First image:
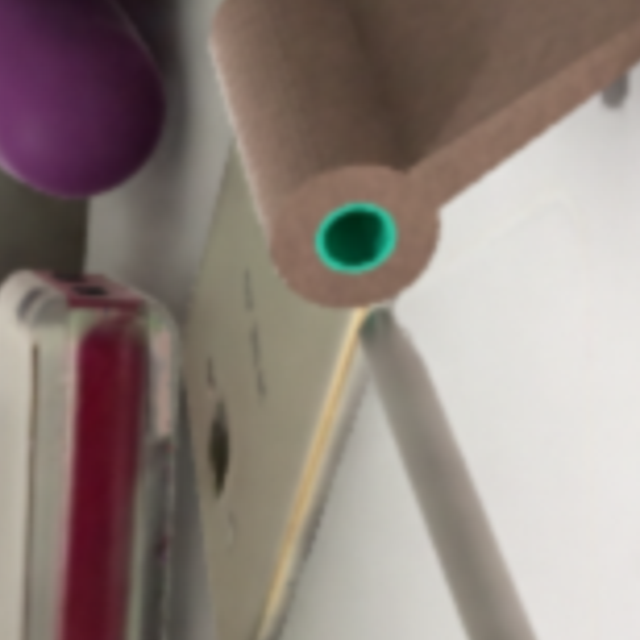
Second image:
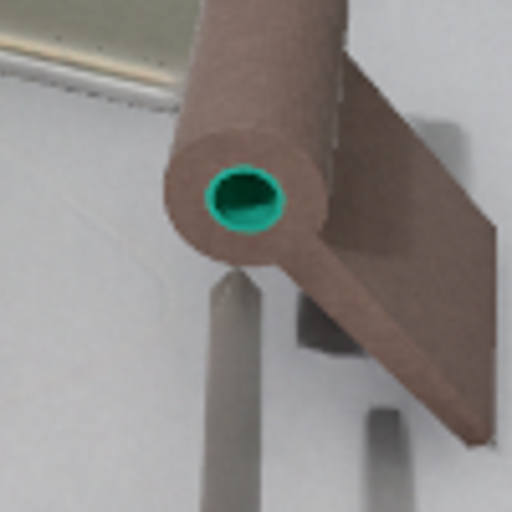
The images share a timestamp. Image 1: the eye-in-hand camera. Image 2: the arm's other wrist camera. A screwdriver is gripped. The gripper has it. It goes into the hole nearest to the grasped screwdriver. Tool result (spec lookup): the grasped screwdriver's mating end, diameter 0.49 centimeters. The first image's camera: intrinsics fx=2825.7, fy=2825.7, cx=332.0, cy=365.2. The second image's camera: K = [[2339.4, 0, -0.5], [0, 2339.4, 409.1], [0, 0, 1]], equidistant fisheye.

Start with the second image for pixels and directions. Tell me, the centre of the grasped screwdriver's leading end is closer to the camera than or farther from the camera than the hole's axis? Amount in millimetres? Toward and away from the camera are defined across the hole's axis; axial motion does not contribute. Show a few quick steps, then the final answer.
The second image: leading end at (236, 267), hole at (245, 199)
The first image: leading end at (374, 310), hole at (356, 238)
Let g be the gap along the axis, d the offset away from the second image's camera, and s the offset to the right in the second image
s ≈ 0.2 mm
In the second image it looks 6.2 mm out along the axis: 0.55 g + 0.83 d = 6.2
In the first image it looks -0.5 mm across the axis (right is positive): 0.87 d + 0.5 s = -0.5
Solving: g = 12.3 mm, d = -0.7 mm
So: Closer, 0.7 mm

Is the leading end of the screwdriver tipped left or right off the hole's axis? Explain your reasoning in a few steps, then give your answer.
Leading end at (236, 267)
30 mm back along its center line: (231, 478)
If it were straight, that would be at (201, 479)
The difference has a component of 29.2 px right
At about 12.42 px/mm, that's 29.2 / 12.42 = 2.4 mm
Its rear end leans asin(2.4 / 30) = 5° that way, so its leading end points left
So: Left
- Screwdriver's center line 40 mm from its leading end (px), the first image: (474, 569)
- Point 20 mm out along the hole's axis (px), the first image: (398, 364)
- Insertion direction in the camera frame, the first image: [-0.18, -0.58, 0.80]
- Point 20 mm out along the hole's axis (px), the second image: (224, 323)
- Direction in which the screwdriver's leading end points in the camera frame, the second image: [0.09, -0.61, 0.78]
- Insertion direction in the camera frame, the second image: [0.17, -0.62, 0.77]
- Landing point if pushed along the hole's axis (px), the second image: (248, 193)
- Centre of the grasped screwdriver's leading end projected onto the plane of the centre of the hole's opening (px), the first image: (349, 235)
